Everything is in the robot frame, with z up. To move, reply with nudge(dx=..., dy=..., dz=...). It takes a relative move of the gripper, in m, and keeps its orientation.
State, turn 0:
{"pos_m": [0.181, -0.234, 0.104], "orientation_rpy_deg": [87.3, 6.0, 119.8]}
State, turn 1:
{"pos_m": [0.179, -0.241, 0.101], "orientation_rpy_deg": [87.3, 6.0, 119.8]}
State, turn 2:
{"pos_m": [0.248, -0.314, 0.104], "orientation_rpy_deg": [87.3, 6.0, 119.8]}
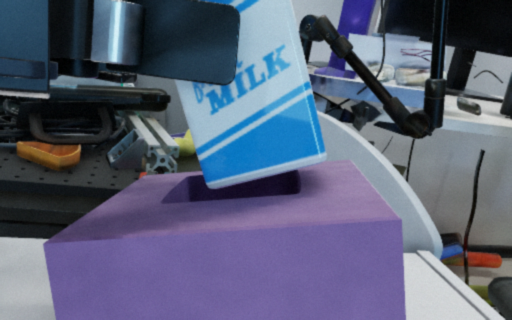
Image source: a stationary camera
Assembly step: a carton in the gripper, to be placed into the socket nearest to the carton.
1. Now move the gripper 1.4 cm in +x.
nudge(dx=0.014, dy=0.000, dz=0.000)

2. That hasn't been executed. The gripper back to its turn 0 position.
nudge(dx=-0.067, dy=0.080, dz=0.000)
